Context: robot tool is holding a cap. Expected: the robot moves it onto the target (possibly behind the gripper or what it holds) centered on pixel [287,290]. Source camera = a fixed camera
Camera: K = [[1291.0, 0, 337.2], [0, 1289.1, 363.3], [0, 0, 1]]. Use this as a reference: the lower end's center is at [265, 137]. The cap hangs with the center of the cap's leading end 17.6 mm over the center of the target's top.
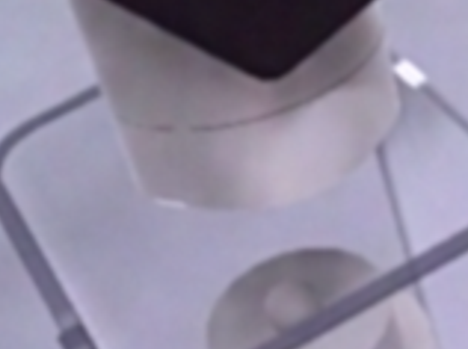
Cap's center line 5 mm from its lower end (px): [251, 86]
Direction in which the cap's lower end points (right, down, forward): [0.22, 0.76, 0.61]
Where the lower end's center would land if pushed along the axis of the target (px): [315, 274]
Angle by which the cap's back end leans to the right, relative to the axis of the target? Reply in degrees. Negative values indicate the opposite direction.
3.5
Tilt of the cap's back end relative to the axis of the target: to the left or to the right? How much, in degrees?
Right, 3.5 deg
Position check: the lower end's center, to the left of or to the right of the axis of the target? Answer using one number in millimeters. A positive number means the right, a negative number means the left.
3.1
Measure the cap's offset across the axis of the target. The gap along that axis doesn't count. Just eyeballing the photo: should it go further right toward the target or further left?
It should go further left.
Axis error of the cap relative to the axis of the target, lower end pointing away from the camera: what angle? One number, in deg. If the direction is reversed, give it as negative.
-10.0
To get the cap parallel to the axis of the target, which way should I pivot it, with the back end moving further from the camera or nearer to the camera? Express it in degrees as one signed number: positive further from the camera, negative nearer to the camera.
-10.0
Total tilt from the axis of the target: 10.6 deg
